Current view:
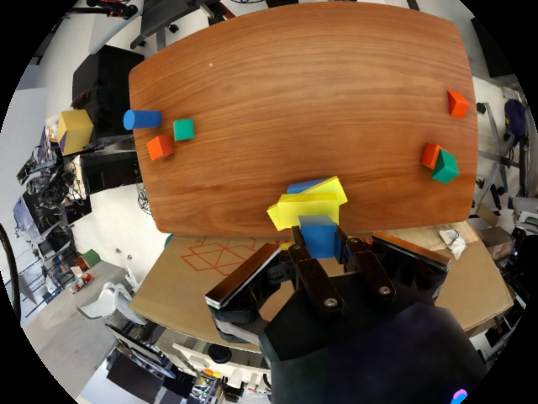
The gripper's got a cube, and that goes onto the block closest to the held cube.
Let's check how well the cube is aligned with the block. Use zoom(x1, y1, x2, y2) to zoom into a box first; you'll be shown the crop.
zoom(240, 150, 380, 290)
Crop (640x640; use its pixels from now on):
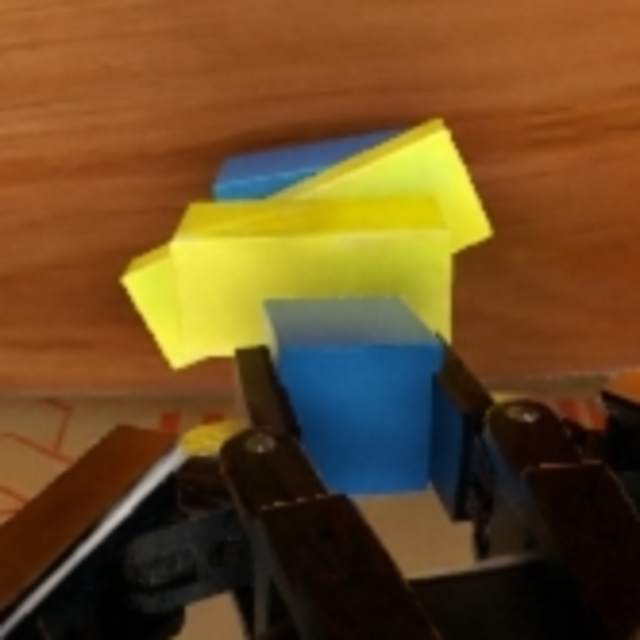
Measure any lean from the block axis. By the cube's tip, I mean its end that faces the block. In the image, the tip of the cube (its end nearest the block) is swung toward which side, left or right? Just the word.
left
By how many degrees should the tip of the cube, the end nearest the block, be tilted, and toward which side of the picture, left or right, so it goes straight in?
11° to the right
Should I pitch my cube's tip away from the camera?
No.
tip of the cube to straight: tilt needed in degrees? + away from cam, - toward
-6°
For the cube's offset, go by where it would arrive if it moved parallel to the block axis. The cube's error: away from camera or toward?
Away from the camera.
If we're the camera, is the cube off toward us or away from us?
away from us
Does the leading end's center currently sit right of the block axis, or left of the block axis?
right
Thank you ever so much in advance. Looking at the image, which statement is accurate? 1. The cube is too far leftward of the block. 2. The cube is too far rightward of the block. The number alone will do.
2
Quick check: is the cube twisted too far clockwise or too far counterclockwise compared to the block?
clockwise
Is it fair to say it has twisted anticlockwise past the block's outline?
No
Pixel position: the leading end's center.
[329, 365]
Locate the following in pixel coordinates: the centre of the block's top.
[312, 299]
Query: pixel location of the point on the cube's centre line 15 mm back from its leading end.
[343, 394]
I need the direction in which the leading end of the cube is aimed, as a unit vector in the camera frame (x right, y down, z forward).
[0.03, -0.24, 0.97]
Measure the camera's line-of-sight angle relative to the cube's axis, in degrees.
25
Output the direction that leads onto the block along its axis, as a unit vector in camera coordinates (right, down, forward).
[0.22, -0.34, 0.92]
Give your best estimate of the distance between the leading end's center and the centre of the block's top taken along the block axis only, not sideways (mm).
11.6
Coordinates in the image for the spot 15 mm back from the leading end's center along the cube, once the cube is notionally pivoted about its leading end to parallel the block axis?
[328, 401]
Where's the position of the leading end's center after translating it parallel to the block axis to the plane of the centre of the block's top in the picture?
[330, 340]
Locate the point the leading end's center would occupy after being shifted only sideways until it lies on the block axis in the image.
[311, 322]
